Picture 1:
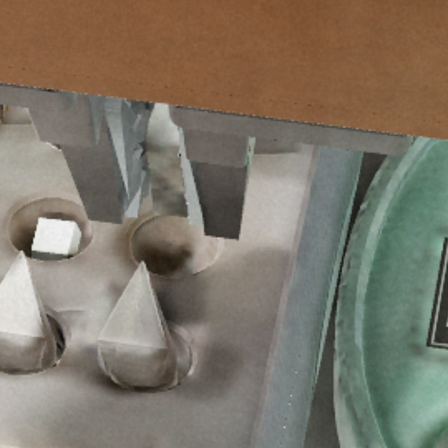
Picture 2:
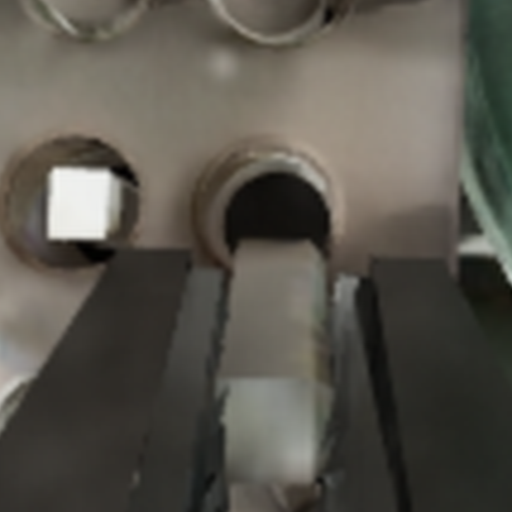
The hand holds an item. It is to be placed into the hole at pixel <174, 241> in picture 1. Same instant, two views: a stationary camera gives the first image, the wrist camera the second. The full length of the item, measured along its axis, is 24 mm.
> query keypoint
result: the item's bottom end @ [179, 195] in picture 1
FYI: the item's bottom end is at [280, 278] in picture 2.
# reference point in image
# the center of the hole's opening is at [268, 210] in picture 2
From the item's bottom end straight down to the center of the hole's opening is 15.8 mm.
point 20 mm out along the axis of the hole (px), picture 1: [174, 140]
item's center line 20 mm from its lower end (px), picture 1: [173, 134]
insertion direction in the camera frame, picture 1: [0.08, 0.68, 0.73]
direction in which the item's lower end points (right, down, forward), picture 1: [0.14, 0.39, 0.91]
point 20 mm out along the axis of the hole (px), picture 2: [259, 192]
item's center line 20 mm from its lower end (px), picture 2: [275, 402]
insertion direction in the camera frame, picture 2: [0.03, 0.09, 1.00]
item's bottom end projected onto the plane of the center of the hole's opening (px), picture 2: [284, 279]
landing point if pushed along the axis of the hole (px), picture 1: [179, 274]
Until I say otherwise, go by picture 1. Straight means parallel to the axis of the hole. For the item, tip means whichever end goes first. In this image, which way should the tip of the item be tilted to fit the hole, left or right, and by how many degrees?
Left, 2 degrees
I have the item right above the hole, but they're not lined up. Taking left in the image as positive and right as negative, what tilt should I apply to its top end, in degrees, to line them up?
-2°
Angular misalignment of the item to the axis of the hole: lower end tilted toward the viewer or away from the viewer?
away
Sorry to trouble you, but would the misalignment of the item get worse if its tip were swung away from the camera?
Yes
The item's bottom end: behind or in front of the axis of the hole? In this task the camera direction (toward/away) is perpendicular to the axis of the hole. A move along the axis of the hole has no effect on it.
in front
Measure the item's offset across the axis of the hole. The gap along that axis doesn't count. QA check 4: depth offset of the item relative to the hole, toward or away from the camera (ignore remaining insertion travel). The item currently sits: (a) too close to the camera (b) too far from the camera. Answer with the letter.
a
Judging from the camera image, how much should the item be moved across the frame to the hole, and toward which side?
1 mm toward the left
